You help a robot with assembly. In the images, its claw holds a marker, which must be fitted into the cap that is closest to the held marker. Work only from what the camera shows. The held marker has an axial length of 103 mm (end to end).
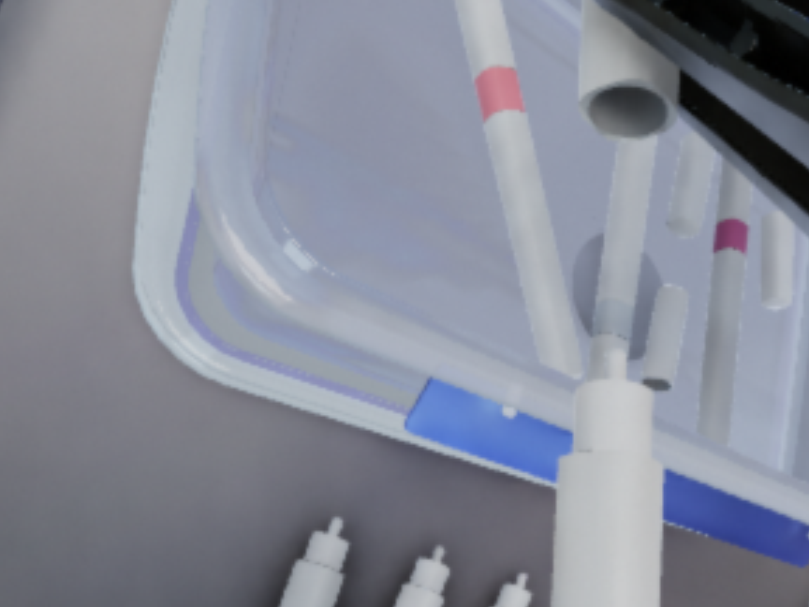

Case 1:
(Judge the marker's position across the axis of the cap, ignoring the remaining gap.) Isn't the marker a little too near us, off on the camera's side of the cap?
Yes

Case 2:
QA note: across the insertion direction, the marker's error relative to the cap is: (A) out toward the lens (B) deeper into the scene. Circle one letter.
A

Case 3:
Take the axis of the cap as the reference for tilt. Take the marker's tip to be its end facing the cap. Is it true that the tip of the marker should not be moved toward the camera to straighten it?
No
